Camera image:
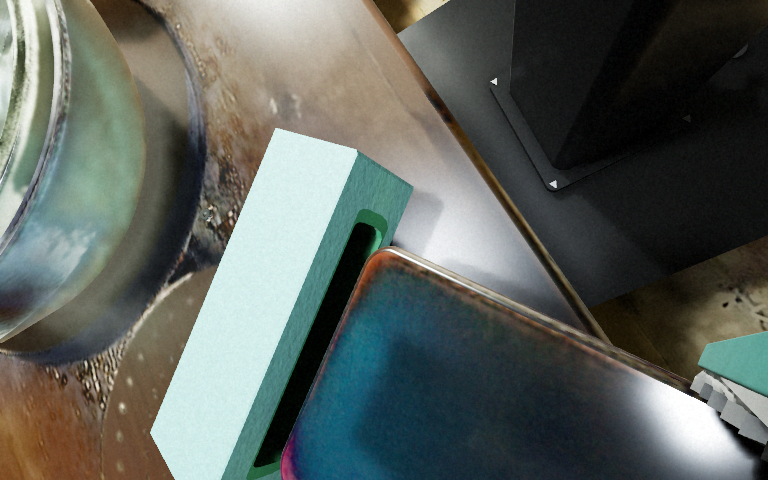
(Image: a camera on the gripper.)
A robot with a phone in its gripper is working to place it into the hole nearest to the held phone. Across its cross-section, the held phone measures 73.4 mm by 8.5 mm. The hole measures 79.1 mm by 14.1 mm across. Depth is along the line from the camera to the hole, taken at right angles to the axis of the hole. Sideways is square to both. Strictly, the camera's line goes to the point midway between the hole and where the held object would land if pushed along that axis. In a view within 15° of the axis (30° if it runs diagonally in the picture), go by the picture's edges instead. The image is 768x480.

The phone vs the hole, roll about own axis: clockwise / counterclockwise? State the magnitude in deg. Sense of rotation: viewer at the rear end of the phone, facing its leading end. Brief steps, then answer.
Across its leading end, its midline runs from x=285, y=460 to x=376, y=251
Matched to the hole, that would run from x=286, y=459 to x=375, y=250
So it's rolled about 1° clockwise
Final answer: Clockwise, 1 degree
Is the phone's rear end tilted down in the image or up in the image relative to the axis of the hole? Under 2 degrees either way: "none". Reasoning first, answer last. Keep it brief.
Leading end at x=330, y=356
30 mm back along its center line: x=410, y=422
If it were straight, that would be at x=410, y=421
The difference has a component of 0.8 px down in the image
At about 4.46 px/mm, that's 0.8 / 4.46 = 0.2 mm
Its rear end leans asin(0.2 / 30) = 0° that way
Final answer: none
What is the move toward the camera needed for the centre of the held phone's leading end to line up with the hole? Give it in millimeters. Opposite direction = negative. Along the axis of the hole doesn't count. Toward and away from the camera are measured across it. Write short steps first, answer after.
Leading end at x=330, y=356, hole at x=320, y=346
Gap along the axis ≈ 6.9 mm
Pushed straight in, it lands at x=315, y=344
Its miss has a component of 4.8 px toward the camera
Scale that way ≈ 2.03 px/mm
Offset = 4.8 / 2.03 = 2.4 mm
Final answer: -2.4
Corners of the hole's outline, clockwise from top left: x=357, y=219, x=385, y=231, x=288, y=457, x=251, y=469
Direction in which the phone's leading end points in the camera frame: [-0.72, -0.33, 0.61]
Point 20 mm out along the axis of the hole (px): x=366, y=383
